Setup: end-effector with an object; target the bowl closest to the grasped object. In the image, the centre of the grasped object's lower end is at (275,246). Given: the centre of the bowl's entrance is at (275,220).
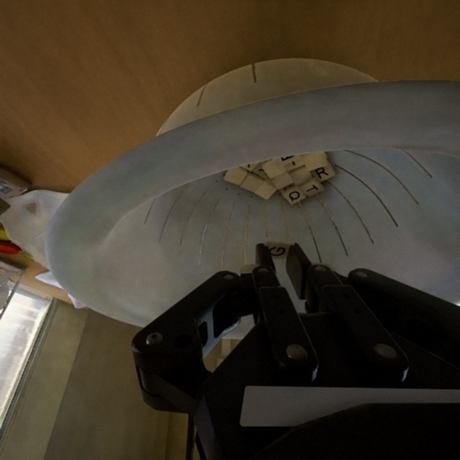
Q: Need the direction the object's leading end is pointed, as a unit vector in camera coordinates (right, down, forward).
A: [-0.01, -0.76, 0.65]
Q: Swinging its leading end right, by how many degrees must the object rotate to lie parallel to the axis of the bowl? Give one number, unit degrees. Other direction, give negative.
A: 2
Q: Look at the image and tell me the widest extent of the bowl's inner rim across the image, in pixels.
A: 304 px
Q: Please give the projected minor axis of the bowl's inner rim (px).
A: 189 px
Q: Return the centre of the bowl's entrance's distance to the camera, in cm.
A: 19.9 cm
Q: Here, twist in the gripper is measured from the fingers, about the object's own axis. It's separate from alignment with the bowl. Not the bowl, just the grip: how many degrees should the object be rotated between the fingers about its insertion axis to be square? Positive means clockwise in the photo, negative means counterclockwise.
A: -12°
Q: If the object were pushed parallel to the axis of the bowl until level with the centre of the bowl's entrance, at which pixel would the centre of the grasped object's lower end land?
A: (271,212)
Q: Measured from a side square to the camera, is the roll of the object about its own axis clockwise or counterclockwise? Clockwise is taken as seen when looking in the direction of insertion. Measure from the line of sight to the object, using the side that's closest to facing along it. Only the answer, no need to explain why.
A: clockwise
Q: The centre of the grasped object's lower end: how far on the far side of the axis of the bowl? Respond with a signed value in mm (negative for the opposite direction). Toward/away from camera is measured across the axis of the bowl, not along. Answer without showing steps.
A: -12
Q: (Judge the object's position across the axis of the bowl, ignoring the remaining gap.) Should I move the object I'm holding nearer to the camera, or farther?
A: I should move it farther.
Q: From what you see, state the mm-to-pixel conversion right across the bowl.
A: 1.3
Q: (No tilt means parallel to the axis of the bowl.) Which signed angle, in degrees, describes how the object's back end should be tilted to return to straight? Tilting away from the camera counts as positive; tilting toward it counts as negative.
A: +6°
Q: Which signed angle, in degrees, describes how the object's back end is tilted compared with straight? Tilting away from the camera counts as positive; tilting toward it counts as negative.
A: -6°
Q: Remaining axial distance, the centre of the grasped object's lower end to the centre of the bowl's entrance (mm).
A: 30 mm
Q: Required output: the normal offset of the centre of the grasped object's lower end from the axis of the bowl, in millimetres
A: 12 mm
